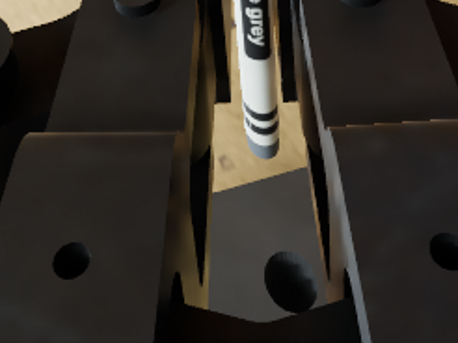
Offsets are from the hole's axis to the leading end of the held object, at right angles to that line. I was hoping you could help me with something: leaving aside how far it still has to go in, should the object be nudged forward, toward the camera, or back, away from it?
forward
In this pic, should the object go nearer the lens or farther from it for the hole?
Nearer
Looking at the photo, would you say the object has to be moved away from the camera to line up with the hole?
No
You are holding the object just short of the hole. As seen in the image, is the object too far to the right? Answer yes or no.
No
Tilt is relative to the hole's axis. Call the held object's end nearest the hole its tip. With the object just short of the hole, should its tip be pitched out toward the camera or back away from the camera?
Out toward the camera
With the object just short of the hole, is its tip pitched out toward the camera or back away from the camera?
Back away from the camera
